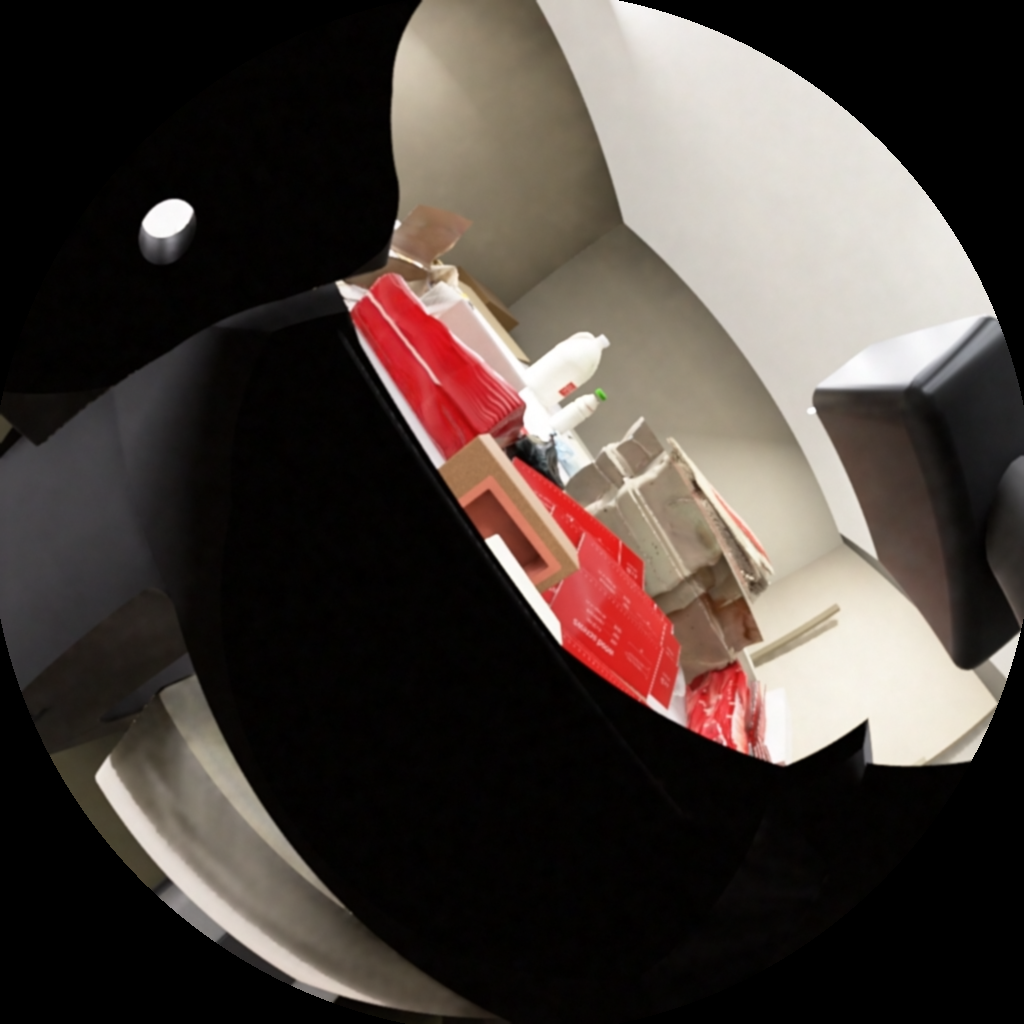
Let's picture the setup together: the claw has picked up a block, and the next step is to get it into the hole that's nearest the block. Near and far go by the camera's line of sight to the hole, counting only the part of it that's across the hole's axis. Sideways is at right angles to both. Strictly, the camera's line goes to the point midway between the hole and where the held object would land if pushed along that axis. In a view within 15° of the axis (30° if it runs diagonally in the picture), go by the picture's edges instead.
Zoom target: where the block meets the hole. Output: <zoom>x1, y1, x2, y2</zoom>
<zoom>370, 420, 640, 690</zoom>
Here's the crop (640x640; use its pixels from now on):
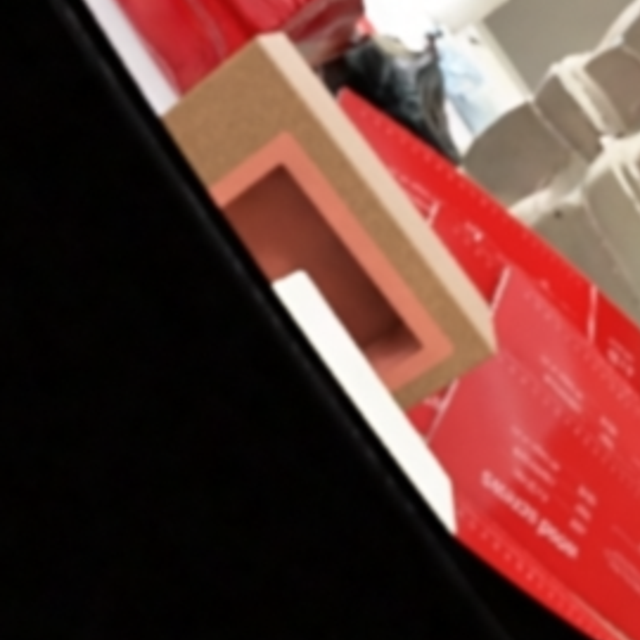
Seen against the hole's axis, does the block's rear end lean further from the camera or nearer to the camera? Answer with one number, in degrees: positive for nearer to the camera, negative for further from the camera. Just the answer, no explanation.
13
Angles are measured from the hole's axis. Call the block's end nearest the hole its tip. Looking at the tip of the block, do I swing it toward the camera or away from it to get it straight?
Toward
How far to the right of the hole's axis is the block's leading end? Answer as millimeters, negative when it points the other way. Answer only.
19.0
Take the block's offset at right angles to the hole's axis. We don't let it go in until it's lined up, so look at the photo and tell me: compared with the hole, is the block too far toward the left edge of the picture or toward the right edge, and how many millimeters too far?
Toward the right edge, 19.0 mm
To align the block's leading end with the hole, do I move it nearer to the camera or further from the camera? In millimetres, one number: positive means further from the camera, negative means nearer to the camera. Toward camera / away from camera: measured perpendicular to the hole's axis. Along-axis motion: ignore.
-16.6
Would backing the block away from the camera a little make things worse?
Yes
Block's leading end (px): (260, 455)
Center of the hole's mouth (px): (255, 326)
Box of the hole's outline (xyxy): [95, 160, 425, 469]
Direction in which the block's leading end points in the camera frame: [0.09, 0.00, 1.00]
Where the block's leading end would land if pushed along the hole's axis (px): (286, 390)
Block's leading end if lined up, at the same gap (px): (222, 382)
